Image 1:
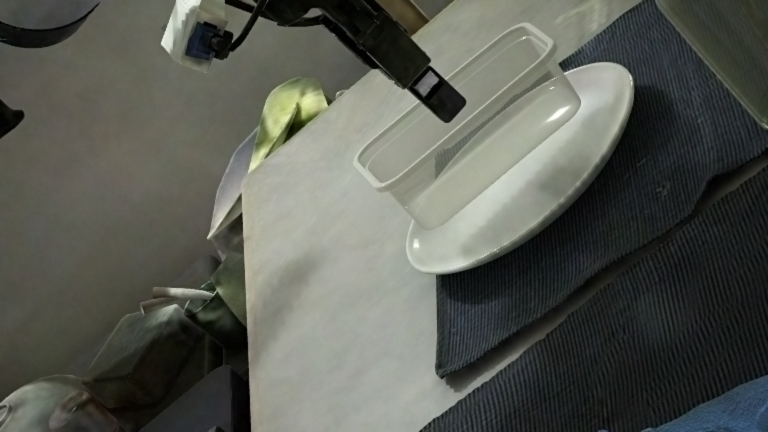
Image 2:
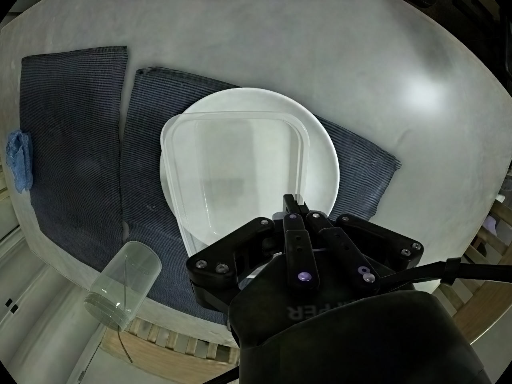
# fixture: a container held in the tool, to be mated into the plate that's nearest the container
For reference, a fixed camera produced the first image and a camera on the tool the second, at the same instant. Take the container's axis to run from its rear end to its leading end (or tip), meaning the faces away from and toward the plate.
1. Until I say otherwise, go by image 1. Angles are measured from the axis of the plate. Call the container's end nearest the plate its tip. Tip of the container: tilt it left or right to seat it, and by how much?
Right by 5°

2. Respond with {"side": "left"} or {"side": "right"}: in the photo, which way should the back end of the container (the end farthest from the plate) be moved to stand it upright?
{"side": "left"}

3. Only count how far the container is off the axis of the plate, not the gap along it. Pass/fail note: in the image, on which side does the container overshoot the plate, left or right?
Left

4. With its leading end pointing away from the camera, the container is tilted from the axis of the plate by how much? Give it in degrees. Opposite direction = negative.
-1

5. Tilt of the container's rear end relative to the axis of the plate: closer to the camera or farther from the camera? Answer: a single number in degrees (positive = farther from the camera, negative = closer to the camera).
1
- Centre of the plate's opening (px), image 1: (517, 164)
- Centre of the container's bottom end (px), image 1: (495, 157)
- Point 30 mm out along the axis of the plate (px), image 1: (489, 134)
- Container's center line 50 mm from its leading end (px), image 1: (451, 102)
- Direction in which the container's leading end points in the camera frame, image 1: [0.59, 0.73, 0.33]
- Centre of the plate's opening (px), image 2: (245, 186)
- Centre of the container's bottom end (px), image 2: (244, 185)
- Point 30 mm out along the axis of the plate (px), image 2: (240, 200)
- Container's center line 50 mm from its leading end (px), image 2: (236, 217)
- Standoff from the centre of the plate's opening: 14.7 mm
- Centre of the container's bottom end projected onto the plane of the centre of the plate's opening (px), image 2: (246, 179)
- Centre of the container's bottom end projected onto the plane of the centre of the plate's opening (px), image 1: (508, 172)

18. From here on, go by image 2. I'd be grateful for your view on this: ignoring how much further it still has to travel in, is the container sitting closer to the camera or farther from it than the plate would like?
closer

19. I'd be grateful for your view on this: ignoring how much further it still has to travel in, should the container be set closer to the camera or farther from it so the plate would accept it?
farther
